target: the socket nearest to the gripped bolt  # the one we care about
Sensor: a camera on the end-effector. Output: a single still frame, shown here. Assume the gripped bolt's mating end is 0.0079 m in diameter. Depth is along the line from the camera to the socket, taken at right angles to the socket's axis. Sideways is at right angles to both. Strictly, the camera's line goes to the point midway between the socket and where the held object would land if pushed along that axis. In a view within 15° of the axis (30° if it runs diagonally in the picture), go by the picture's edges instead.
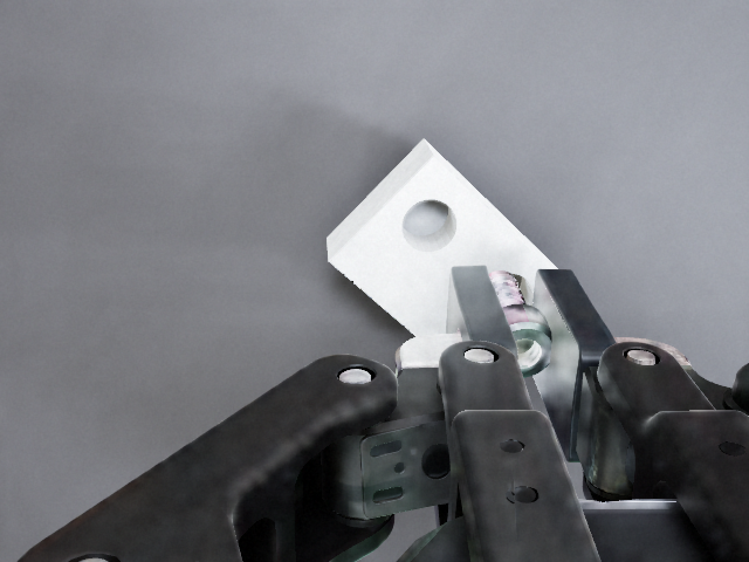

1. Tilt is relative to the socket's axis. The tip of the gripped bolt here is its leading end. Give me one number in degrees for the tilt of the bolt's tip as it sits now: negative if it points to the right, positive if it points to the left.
-5°
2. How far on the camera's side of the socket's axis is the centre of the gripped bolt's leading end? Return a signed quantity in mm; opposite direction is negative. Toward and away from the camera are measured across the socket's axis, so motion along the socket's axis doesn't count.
6
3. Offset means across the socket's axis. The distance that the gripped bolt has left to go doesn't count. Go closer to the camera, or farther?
Farther.
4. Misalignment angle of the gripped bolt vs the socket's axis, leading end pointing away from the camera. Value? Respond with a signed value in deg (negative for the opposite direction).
-7
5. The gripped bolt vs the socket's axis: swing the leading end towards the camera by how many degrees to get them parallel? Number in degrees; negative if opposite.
-7
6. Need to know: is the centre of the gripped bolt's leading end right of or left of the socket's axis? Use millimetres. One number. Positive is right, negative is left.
0
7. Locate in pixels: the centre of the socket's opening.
(507, 298)
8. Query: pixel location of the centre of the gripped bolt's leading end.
(498, 286)
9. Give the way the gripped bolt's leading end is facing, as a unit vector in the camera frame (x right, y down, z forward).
[-0.06, -0.52, 0.85]
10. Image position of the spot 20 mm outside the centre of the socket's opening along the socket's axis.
(530, 338)
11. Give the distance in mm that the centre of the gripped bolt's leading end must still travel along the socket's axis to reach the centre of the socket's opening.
5 mm
